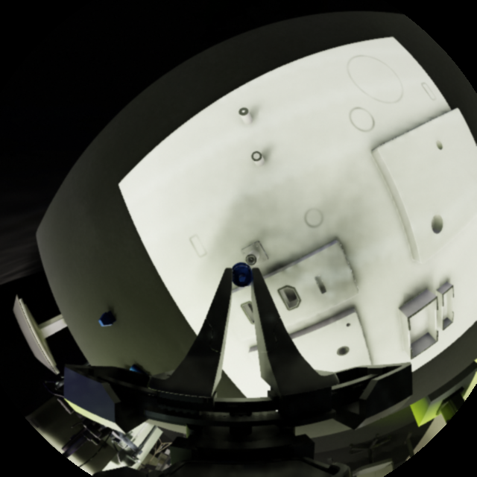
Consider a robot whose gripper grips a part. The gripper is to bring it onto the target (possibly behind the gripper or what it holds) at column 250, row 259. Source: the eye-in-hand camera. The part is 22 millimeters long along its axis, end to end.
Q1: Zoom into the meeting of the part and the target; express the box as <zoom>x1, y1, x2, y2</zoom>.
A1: <zoom>190, 220, 290, 320</zoom>
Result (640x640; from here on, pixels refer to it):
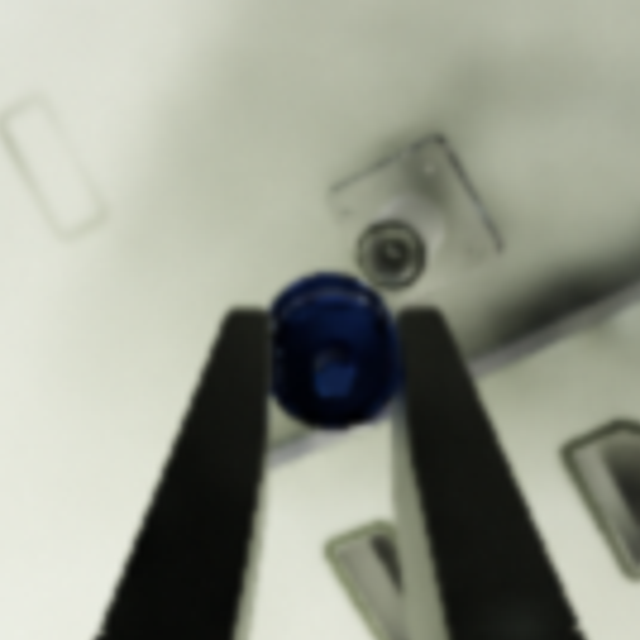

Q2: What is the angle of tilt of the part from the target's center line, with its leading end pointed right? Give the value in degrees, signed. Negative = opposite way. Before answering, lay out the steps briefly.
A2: Leading end at [328, 337]
20 mm back along its center line: [335, 377]
If it were straight, that would be at [278, 405]
The difference has a component of 55.2 px right
At about 10.62 px/mm, that's 55.2 / 10.62 = 5.2 mm
Its rear end leans asin(5.2 / 20) = 15° that way, so its leading end points left
=> -15

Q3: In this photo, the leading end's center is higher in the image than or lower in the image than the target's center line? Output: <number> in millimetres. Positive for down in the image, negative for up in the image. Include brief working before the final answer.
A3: Leading end at [328, 337], target at [390, 256]
Gap along the axis ≈ 15.1 mm
Pushed straight on, it lands at [357, 296]
Its miss has a component of 42.6 px down in the image
Scale that way ≈ 8.12 px/mm
Offset = 42.6 / 8.12 = 5.2 mm
=> 5.2

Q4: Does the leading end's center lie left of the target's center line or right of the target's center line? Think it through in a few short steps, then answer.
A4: Leading end at [328, 337], target at [390, 256]
Gap along the axis ≈ 15.1 mm
Pushed straight on, it lands at [357, 296]
Its miss has a component of 32.7 px left
Scale that way ≈ 8.34 px/mm
Offset = 32.7 / 8.34 = 3.9 mm
=> Left

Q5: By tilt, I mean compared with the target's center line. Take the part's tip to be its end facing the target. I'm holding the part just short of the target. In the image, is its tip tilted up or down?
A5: Down

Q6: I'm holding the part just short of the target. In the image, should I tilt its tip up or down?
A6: Up

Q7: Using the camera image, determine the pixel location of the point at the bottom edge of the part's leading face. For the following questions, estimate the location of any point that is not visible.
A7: [328, 402]

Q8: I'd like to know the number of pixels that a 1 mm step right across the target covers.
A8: 8.4

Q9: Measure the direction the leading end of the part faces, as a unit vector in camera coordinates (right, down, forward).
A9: [-0.02, -0.01, 1.00]

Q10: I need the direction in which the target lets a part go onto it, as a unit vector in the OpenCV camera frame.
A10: [0.24, -0.15, 0.96]
